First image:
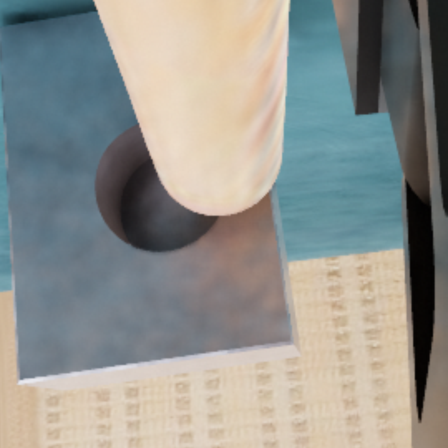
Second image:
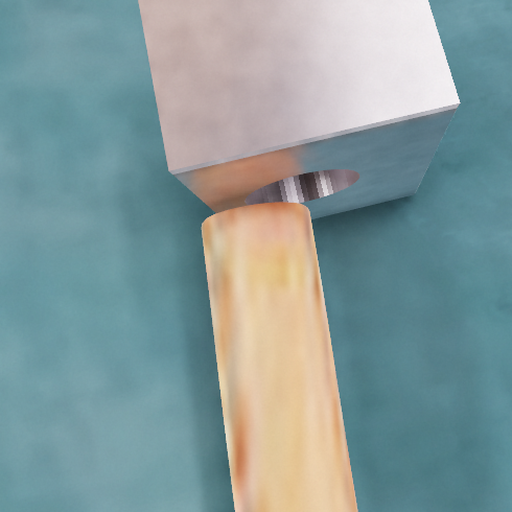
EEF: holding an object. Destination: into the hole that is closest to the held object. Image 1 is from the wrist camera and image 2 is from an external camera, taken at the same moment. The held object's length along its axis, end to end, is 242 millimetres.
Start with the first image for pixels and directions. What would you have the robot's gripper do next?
Swing the object's tail end 4° left, pivoting on its leading end. Move the object 12 mm left and 5 mm down in the image. Then push it straight in.
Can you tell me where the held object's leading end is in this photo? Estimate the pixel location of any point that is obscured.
[218, 153]
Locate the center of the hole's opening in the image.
[161, 182]
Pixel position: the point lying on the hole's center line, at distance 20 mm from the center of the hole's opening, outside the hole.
[145, 161]
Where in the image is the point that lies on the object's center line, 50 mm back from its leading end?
[205, 77]
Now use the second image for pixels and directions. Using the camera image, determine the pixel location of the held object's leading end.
[255, 213]
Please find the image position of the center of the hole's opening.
[303, 189]
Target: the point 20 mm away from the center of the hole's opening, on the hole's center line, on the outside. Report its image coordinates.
[322, 271]
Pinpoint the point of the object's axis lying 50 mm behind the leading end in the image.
[286, 431]
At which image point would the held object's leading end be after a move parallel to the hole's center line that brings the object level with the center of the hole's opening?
[253, 205]
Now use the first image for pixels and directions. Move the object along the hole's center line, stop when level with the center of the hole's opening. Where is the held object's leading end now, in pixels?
[219, 155]
